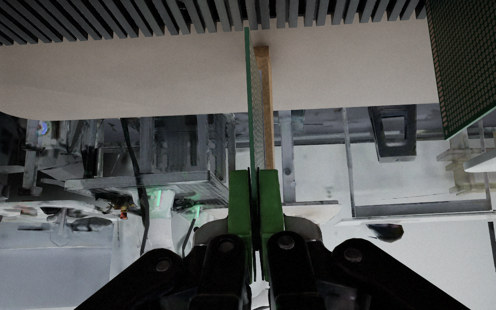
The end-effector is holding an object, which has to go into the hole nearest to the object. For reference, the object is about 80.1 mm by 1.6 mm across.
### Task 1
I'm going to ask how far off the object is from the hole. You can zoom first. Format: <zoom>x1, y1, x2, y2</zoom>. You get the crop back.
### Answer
<zoom>160, 10, 420, 270</zoom>
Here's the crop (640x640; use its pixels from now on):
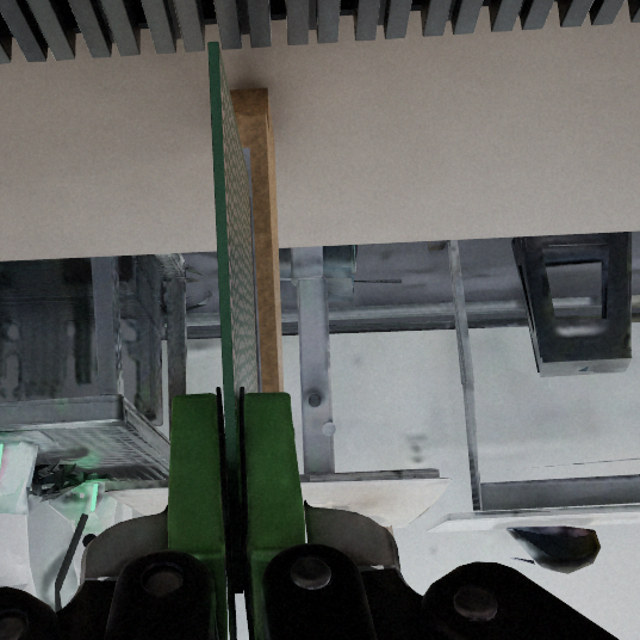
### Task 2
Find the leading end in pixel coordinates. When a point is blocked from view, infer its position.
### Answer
(252, 327)
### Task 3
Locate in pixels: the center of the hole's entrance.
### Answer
(250, 340)
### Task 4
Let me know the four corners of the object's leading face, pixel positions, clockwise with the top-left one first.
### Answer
(242, 176), (248, 175), (261, 477), (255, 477)
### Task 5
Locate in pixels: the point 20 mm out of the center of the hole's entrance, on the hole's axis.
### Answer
(246, 345)
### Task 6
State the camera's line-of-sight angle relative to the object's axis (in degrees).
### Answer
2
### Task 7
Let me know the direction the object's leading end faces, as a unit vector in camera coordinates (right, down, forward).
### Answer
[0.07, -0.02, 1.00]
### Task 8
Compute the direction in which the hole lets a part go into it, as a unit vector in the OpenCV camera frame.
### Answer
[0.07, -0.08, 0.99]
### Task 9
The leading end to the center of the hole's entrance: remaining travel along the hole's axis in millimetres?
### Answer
Hard to tell when looking along the axis: roughly 0 to 10 mm. A look from the side would settle it.
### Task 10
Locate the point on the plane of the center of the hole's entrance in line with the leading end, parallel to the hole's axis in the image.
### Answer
(252, 326)
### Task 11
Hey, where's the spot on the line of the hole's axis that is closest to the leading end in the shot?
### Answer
(249, 341)
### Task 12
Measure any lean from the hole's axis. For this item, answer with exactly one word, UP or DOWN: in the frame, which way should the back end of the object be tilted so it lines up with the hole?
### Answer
DOWN
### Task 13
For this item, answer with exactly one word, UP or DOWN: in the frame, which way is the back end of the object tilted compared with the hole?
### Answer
UP
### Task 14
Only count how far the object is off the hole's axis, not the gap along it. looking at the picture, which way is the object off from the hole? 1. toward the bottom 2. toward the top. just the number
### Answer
2
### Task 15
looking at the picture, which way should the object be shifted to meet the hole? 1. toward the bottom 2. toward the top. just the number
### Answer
1
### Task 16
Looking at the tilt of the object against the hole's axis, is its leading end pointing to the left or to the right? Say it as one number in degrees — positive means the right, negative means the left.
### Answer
0
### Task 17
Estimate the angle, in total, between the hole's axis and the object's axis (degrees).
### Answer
3
